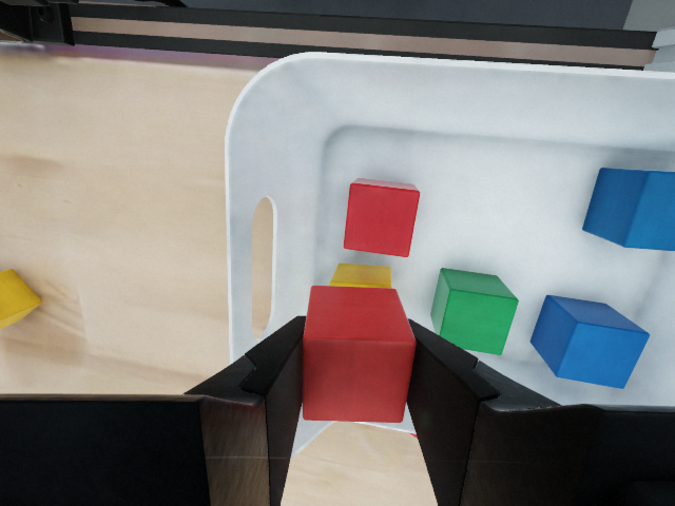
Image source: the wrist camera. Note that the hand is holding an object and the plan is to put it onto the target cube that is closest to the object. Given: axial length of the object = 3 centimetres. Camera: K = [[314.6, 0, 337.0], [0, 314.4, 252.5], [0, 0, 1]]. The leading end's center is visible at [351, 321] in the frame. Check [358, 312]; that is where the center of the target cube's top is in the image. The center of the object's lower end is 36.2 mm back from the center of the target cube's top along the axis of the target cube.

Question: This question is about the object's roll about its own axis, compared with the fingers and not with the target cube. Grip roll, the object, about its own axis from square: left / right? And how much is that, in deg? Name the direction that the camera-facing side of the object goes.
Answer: Right, 1°

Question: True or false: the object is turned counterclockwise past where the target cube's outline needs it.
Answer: False

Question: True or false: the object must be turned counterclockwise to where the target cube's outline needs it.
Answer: True

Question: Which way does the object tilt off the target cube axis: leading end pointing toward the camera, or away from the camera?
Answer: Toward

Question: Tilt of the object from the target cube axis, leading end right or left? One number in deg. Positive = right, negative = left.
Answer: -10

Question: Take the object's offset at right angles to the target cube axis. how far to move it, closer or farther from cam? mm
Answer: farther, 15.5 mm

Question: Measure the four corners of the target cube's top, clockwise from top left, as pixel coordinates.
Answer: [328, 281], [392, 286], [388, 342], [328, 336]

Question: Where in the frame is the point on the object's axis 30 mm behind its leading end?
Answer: [356, 384]

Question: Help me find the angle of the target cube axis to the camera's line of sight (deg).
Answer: 29°

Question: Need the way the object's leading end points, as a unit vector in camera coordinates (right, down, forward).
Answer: [-0.01, -0.37, 0.93]

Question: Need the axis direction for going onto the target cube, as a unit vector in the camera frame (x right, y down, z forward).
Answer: [0.15, -0.30, 0.94]

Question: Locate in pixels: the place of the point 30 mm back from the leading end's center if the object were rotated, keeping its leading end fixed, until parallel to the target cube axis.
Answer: [339, 377]

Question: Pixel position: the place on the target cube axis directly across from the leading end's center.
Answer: [350, 358]

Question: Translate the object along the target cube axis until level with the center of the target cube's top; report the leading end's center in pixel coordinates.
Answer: [359, 283]
